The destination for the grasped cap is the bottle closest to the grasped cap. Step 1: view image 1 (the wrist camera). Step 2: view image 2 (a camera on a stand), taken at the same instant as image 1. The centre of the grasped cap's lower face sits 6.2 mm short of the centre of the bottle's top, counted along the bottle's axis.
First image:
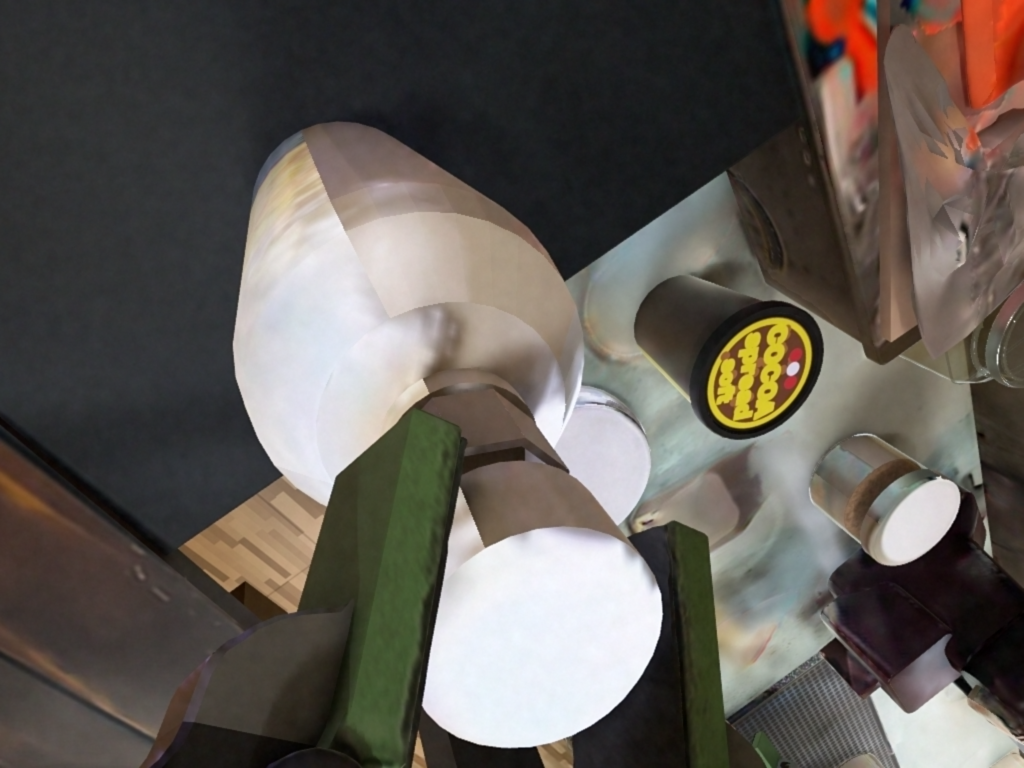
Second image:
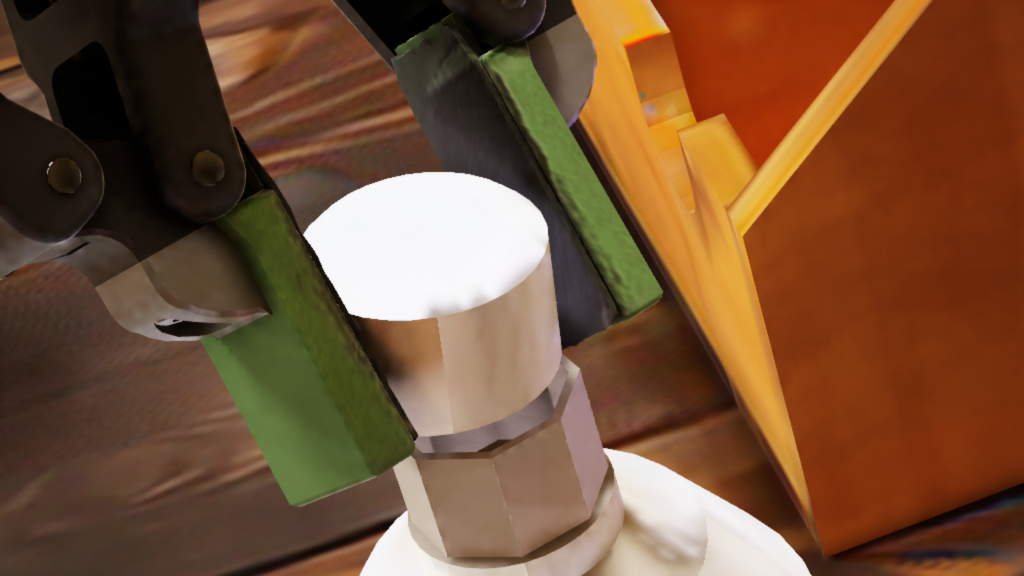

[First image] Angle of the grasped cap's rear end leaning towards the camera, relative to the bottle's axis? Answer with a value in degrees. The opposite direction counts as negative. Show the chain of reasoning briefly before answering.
If it were straight, the grasped cap would be seen about 45° from end-on
It's seen about 37° from end-on
Its rear end leans 45 - 37 = 8° closer to the camera, so its leading end points farther from the camera
Answer: 8

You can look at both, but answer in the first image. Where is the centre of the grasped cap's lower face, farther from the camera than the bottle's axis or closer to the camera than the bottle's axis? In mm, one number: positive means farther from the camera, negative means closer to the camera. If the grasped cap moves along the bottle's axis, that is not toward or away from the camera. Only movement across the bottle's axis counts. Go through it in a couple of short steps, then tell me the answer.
The first image: leading end at [505, 560], bottle at [491, 513]
The second image: leading end at [437, 361], bottle at [479, 395]
Let g be the gap along the axis, d the offset away from the first image's camera, and s the offset to the right in the first image
s ≈ -1.2 mm
In the first image it looks 7.1 mm out along the axis: 0.65 g + 0.76 d + 0.01 s = 7.1
In the second image it looks -3.9 mm across the axis (right is positive): -0.99 d - 0.12 s = -3.9
Solving: g = 6.2 mm, d = 4.1 mm
Answer: 4.1

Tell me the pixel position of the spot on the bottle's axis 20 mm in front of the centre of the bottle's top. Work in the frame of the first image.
[536, 605]

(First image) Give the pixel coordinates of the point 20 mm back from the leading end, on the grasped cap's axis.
[546, 651]

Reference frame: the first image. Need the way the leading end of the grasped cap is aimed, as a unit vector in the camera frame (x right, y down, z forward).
[-0.26, -0.32, 0.91]

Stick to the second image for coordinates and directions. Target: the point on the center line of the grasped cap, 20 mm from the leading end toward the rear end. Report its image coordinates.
[419, 236]

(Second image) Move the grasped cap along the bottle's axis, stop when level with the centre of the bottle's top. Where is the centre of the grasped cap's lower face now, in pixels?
[449, 397]

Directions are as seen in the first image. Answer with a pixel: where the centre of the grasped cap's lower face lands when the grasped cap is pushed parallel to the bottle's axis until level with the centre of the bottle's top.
[493, 534]

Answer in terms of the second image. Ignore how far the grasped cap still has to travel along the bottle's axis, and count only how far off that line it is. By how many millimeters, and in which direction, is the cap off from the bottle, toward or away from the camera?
1.6 mm away from the camera

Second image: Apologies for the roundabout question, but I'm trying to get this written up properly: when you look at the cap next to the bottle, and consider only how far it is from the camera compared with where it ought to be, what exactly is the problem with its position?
It's too far from the camera
